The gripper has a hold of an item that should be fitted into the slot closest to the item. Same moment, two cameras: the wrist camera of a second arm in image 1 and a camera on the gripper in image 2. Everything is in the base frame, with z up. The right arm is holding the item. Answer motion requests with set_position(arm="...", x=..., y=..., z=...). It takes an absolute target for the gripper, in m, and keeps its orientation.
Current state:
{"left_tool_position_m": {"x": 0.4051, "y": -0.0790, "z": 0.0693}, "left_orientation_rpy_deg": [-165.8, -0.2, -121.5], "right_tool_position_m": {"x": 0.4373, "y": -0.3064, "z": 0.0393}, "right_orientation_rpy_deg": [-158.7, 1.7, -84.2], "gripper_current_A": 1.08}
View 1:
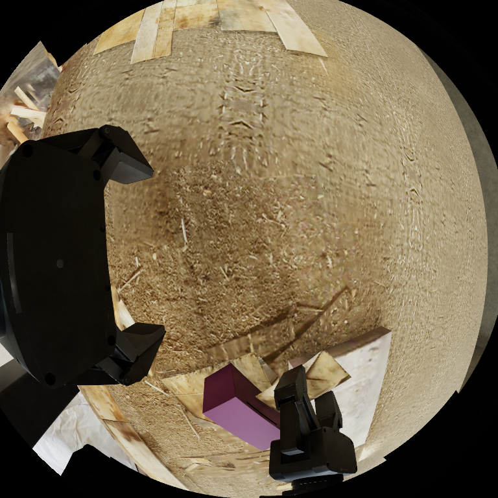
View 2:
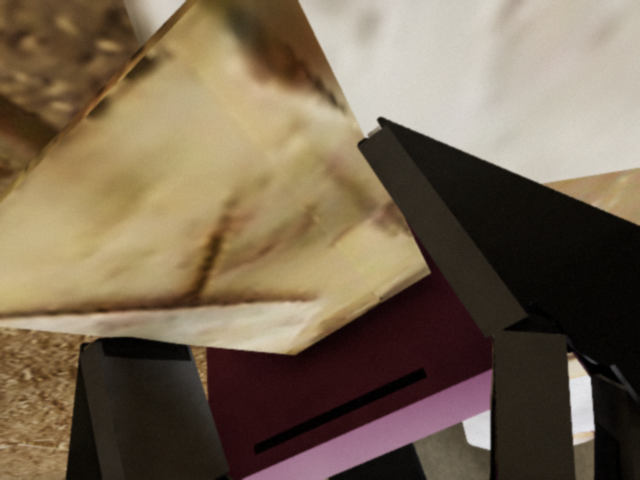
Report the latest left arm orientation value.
[-165.8, -0.2, -121.5]
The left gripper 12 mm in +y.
set_position(arm="left", x=0.4051, y=-0.0670, z=0.0693)
